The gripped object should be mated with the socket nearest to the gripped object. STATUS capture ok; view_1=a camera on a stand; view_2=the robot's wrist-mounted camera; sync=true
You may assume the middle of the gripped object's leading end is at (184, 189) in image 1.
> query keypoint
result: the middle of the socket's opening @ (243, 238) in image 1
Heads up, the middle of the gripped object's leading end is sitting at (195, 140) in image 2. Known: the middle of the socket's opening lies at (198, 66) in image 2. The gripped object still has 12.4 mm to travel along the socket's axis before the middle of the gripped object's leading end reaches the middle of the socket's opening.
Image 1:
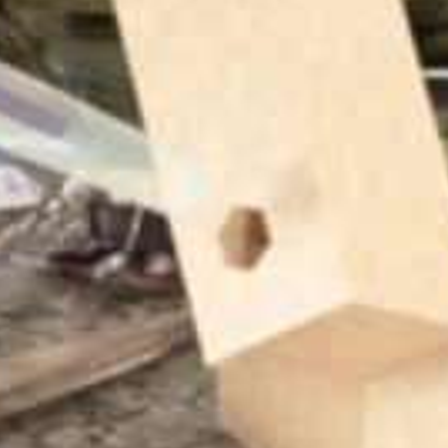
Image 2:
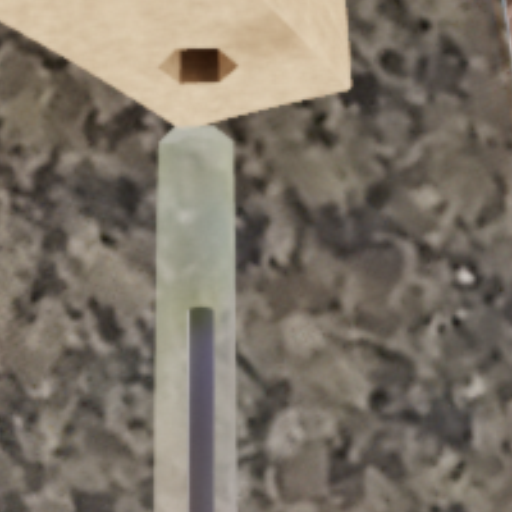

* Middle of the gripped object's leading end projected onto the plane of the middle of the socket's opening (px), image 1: (247, 209)
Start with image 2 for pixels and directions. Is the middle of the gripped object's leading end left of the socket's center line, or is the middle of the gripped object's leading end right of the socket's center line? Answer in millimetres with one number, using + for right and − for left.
-0.2
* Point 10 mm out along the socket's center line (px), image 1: (192, 224)
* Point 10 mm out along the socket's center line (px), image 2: (197, 137)
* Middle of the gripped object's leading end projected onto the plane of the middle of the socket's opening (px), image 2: (196, 49)
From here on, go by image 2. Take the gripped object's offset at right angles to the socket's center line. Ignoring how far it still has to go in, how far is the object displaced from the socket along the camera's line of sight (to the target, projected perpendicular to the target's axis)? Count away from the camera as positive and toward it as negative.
-3.8 mm
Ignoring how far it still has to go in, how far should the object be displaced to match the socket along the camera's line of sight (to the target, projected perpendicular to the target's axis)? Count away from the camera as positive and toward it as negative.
+3.8 mm
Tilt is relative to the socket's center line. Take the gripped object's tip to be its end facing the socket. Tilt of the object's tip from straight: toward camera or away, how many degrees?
Away, 5°
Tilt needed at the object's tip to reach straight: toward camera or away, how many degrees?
Toward, 5°
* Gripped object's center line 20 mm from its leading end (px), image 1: (59, 133)
